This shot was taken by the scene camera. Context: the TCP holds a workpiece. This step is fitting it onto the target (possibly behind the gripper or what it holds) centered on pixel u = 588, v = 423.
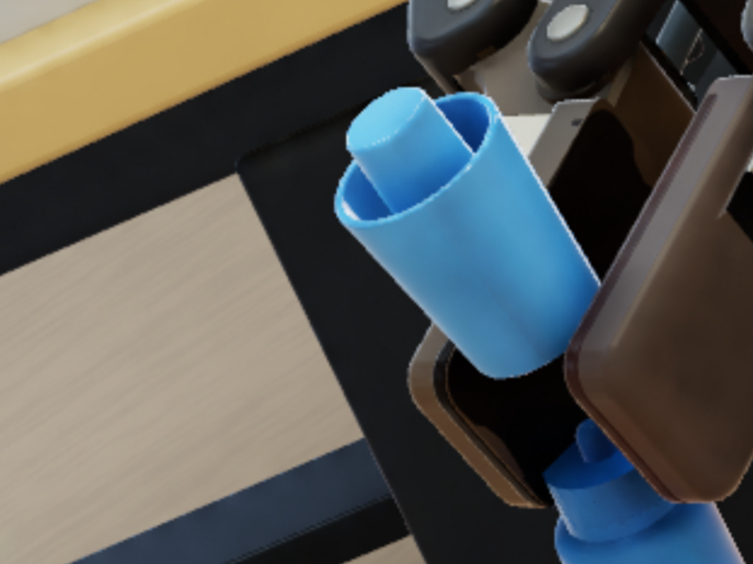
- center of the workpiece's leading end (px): [539, 325]
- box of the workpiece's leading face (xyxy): [474, 271, 605, 380]
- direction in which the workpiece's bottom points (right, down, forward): [0.54, 0.68, 0.50]
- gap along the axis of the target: 13 mm
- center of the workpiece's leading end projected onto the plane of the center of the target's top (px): [589, 436]
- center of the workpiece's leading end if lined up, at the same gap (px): [539, 313]

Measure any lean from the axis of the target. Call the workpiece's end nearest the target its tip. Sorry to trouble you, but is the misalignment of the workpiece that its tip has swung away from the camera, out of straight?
Yes

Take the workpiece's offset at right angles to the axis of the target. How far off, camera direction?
2 mm too close to the camera.

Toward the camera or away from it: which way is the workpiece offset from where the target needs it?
Toward
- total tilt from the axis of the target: 12°
